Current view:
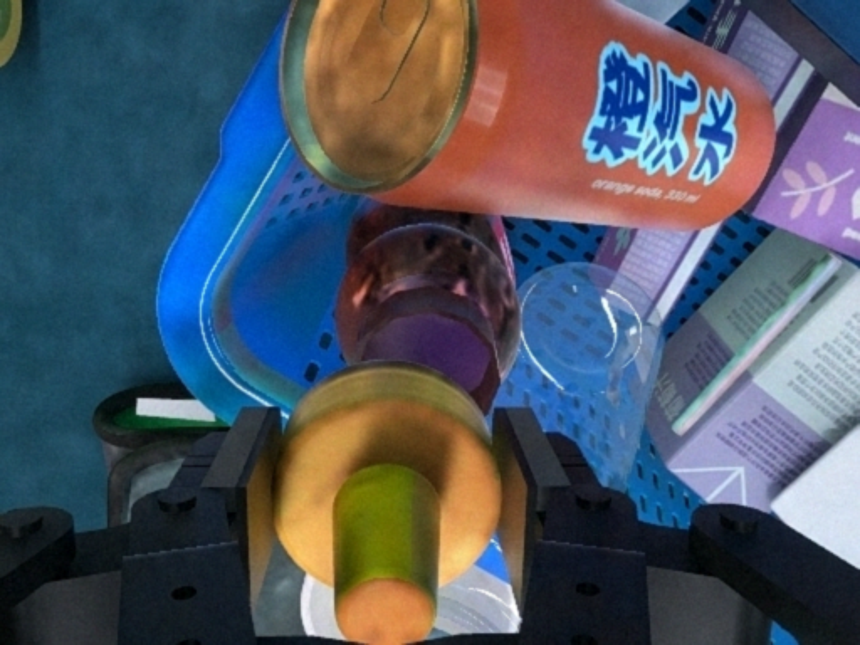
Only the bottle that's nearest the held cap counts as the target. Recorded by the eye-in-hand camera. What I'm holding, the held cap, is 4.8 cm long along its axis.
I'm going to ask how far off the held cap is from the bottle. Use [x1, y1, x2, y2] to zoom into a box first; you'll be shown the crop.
[120, 120, 630, 630]
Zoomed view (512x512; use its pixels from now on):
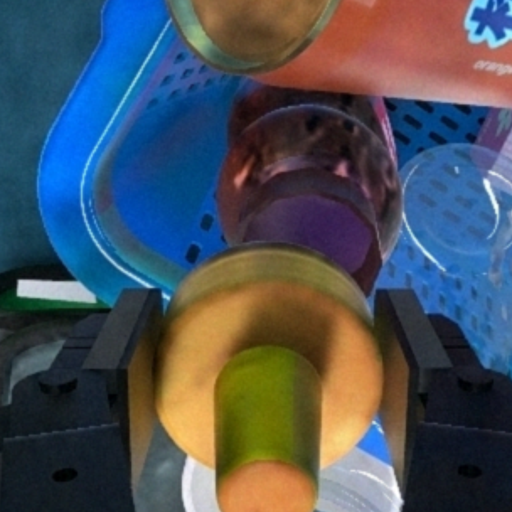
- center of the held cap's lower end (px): [268, 334]
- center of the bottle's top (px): [306, 258]
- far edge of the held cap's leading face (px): [262, 422]
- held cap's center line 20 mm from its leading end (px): [268, 391]
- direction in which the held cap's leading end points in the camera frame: [-0.05, -0.34, 0.94]
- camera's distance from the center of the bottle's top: 19.5 cm
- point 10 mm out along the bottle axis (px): [306, 277]
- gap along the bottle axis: 35 mm
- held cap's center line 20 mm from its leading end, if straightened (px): [261, 393]
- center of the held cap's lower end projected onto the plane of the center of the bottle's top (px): [277, 258]
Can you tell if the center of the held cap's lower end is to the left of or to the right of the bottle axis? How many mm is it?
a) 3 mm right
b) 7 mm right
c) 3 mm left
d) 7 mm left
d
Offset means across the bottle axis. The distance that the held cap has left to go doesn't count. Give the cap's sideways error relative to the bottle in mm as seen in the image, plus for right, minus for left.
-7 mm
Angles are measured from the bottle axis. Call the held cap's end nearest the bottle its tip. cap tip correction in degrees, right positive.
3
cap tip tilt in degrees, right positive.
-3
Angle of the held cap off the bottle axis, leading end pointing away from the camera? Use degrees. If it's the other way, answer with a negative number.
1
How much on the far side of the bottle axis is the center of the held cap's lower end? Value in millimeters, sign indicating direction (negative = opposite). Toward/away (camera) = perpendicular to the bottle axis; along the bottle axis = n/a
1
